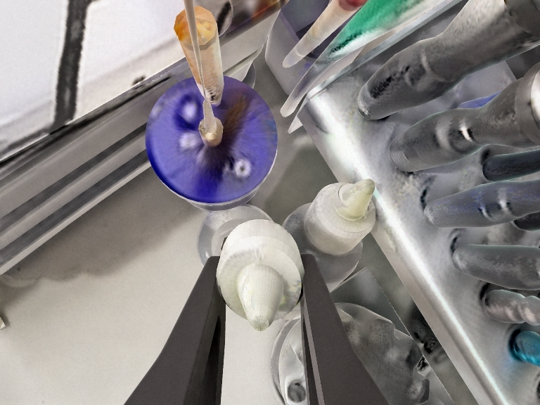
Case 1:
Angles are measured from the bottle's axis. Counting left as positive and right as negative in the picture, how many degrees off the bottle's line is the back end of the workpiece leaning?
4°

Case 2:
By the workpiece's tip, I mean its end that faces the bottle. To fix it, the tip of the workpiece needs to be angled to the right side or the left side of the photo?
It needs to be angled to the left side.

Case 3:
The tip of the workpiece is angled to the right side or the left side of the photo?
It is angled to the right side.

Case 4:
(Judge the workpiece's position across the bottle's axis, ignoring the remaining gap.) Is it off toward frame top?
Yes

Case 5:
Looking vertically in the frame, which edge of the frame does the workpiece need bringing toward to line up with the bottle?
The bottom edge

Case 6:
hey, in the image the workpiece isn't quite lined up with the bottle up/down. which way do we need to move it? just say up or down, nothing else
down

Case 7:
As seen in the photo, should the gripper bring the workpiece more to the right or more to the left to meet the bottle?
It should bring it more to the left.

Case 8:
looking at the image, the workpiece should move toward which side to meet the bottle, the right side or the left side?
the left side

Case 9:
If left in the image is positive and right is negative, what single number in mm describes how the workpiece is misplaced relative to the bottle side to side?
-5.9 mm

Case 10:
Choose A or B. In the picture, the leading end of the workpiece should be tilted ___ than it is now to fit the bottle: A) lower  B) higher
A
